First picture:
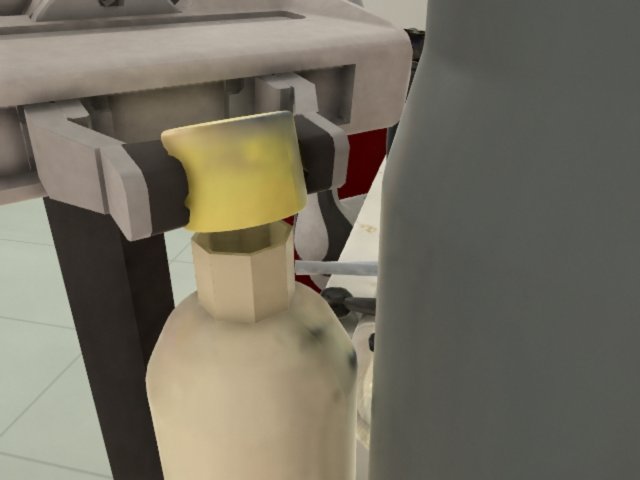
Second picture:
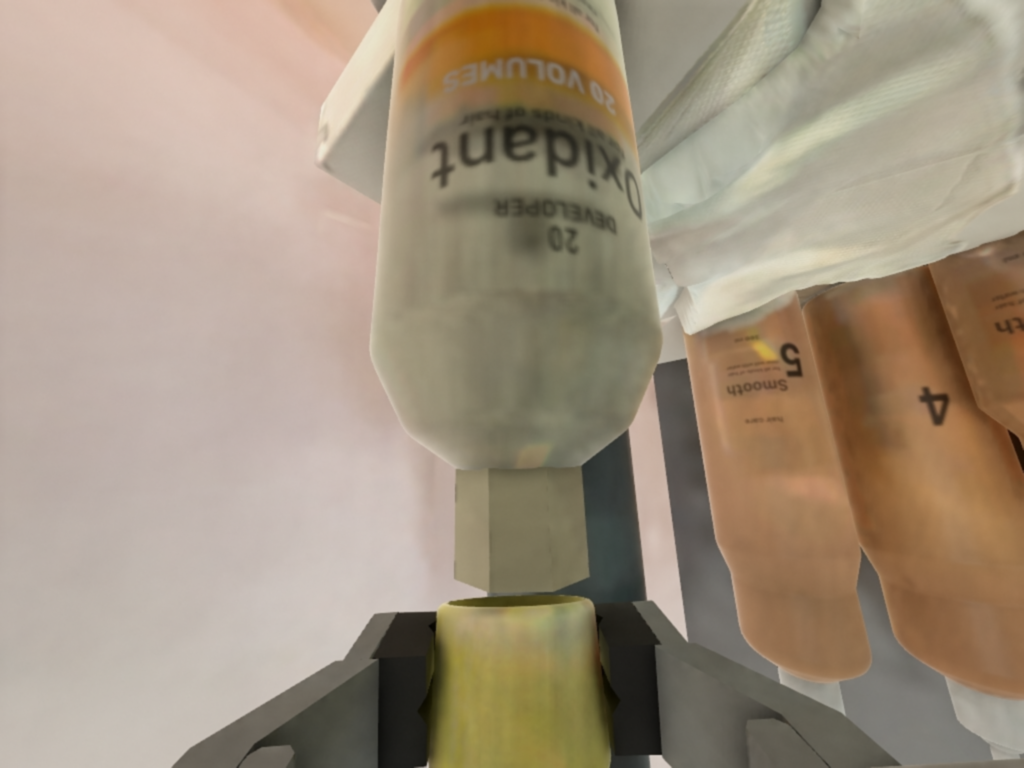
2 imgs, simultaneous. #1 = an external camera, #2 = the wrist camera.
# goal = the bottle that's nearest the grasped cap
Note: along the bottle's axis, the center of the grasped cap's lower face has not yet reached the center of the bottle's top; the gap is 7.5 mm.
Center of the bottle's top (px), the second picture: [521, 569]

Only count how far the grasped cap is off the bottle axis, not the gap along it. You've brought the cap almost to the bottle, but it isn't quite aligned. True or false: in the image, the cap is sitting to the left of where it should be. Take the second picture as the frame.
True

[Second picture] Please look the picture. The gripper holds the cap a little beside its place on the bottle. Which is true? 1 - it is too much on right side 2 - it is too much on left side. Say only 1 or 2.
2
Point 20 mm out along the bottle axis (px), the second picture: [525, 681]
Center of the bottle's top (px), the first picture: [243, 232]

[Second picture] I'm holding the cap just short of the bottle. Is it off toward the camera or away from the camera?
It's off away from the camera.

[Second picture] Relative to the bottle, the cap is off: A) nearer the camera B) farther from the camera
B
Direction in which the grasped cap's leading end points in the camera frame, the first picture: [0.15, 0.96, 0.25]

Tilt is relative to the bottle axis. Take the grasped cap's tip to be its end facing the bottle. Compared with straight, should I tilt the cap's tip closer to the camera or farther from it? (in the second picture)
Closer to the camera.

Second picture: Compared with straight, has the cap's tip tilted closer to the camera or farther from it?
Farther from the camera.

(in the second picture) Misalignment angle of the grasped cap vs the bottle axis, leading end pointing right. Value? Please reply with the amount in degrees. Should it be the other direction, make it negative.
0
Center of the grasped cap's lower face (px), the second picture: [515, 600]
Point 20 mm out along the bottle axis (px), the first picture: [237, 164]
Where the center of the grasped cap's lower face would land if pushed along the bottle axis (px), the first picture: [247, 241]
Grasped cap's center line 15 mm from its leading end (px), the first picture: [234, 159]
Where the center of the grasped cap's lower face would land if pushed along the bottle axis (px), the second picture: [514, 562]
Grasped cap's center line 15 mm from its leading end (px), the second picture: [518, 689]
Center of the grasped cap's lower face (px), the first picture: [245, 215]
